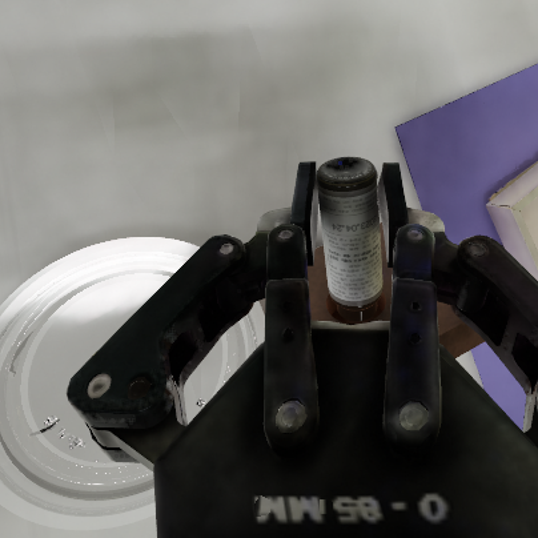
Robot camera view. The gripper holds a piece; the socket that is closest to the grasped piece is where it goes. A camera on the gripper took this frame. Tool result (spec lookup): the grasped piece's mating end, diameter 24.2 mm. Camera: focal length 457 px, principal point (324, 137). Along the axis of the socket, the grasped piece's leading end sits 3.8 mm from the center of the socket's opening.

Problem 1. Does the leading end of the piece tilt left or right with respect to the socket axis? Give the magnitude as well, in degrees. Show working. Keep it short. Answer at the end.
Leading end at (357, 306)
50 mm back along its center line: (349, 211)
If it were straight, that would be at (348, 212)
The difference has a component of 0.9 px right
At about 2.43 px/mm, that's 0.9 / 2.43 = 0.4 mm
Its rear end leans asin(0.4 / 50) = 0° that way
Answer: 0°
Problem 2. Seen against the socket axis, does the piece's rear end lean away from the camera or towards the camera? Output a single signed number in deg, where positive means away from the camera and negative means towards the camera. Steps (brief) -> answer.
If it were straight, the piece would be seen about 47° from end-on
It's seen about 47° from end-on
Its rear end leans 47 - 47 = 0°
Answer: 0
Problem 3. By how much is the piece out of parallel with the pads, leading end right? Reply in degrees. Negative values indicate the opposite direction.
+3
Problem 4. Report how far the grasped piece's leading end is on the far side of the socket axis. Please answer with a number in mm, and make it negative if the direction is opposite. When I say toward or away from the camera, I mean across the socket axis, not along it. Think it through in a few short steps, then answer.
Leading end at (357, 306), socket at (355, 301)
Gap along the axis ≈ 3.8 mm
Pushed straight in, it lands at (357, 312)
Its miss has a component of 11.9 px towards the camera
Scale that way ≈ 1.58 px/mm
Offset = 11.9 / 1.58 = 7.5 mm
Answer: -7.5
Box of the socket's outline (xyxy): [326, 280, 385, 323]
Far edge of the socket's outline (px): (353, 280)
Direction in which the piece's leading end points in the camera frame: [0.09, 0.92, 0.38]
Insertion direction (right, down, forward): [0.10, 0.92, 0.38]
